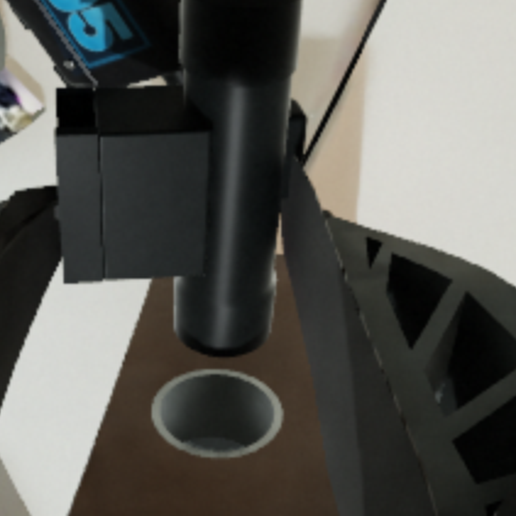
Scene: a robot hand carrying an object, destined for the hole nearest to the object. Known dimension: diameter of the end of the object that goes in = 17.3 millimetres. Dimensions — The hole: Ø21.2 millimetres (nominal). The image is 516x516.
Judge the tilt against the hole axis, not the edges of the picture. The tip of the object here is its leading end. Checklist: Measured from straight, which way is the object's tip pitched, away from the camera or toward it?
The tip is pitched 4° away from the camera.
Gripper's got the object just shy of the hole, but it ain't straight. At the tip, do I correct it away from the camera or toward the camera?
Toward
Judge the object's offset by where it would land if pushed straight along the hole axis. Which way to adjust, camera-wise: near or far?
Near.
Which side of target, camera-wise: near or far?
Far.
